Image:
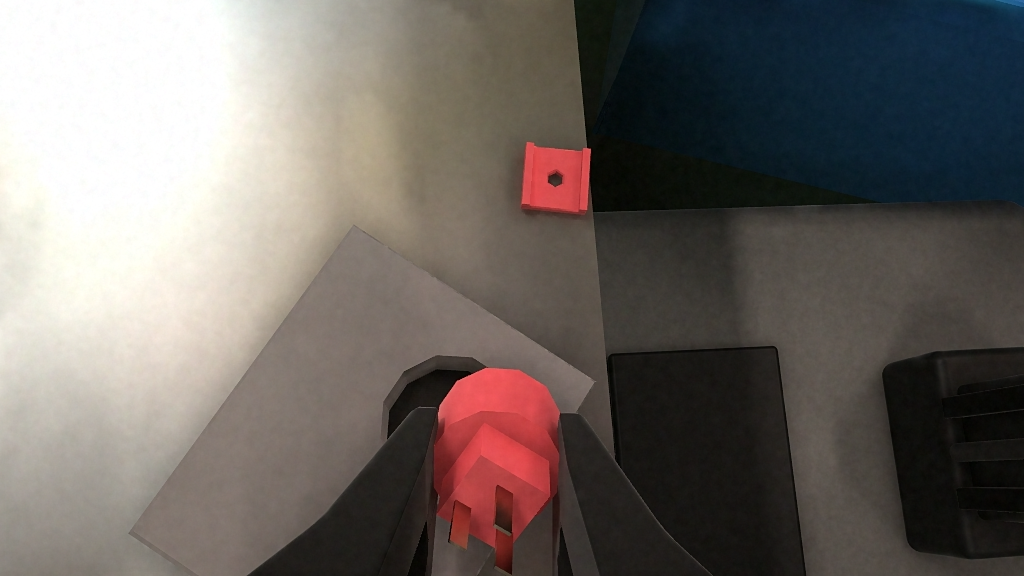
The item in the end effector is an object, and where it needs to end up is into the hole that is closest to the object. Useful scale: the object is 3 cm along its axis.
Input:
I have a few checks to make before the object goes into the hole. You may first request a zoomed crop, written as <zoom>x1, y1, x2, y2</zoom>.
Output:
<zoom>230, 150, 620, 540</zoom>
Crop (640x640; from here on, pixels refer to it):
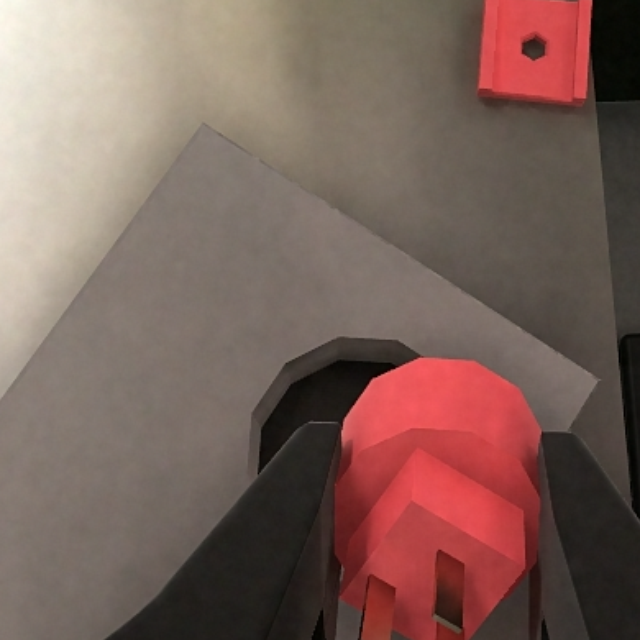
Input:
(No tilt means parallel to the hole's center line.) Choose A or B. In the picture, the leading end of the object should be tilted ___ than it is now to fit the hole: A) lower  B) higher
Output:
A
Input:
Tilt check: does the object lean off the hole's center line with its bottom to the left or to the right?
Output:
right
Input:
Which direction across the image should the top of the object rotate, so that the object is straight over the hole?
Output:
Right
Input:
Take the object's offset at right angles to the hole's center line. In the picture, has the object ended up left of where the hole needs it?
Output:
No
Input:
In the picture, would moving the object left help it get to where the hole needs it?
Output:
Yes
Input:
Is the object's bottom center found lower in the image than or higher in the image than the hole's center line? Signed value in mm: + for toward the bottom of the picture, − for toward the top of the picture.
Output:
0
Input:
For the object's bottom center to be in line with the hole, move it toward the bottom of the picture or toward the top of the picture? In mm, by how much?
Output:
0 mm
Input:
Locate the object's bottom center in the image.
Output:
(442, 443)
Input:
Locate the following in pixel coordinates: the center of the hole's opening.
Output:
(361, 449)
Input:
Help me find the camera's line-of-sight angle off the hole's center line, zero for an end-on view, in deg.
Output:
4
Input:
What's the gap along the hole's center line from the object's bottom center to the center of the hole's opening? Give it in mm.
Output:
Unclear from nearly end-on: probably 3 to 18 mm. A look from the side would help.
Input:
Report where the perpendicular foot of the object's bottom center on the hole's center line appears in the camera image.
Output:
(363, 438)
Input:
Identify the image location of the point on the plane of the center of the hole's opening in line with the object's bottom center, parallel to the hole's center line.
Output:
(432, 453)
